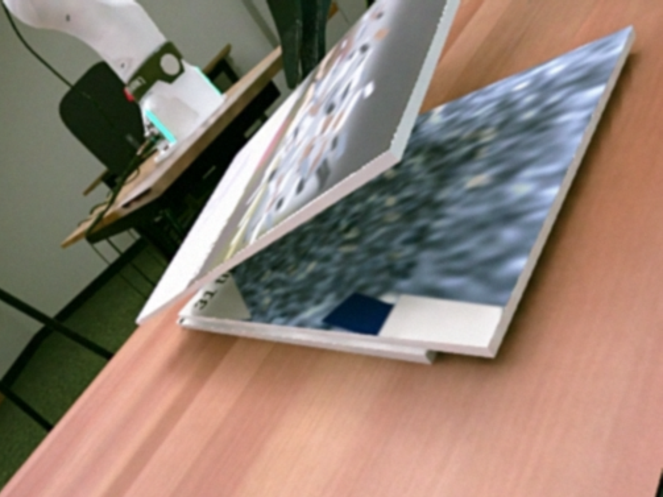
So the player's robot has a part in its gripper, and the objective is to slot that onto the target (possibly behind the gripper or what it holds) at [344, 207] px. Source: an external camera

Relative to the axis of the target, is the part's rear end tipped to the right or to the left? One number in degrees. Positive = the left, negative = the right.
+11
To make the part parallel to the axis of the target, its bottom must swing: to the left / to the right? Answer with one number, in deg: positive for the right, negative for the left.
-11
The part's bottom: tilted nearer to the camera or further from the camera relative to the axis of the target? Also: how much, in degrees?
nearer, 1 degree
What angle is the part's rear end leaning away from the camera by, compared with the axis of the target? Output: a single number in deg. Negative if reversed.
+1
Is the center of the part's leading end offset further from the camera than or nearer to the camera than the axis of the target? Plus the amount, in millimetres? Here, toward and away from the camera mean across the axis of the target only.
Unclear from this view: somewhere between 15.0 mm nearer and 4.0 mm nearer. A closer look or another angle would help.
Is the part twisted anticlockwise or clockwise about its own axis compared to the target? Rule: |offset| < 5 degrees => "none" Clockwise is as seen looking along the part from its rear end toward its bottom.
anticlockwise
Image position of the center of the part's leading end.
(273, 161)
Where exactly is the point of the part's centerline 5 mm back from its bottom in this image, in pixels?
(267, 155)
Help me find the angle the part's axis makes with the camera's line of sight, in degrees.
80 degrees
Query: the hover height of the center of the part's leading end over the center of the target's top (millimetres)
57.3 mm
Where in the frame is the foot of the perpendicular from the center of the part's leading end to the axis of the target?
(295, 139)
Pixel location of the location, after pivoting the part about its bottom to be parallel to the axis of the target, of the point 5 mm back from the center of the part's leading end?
(268, 154)
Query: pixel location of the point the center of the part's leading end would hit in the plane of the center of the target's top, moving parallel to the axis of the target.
(324, 227)
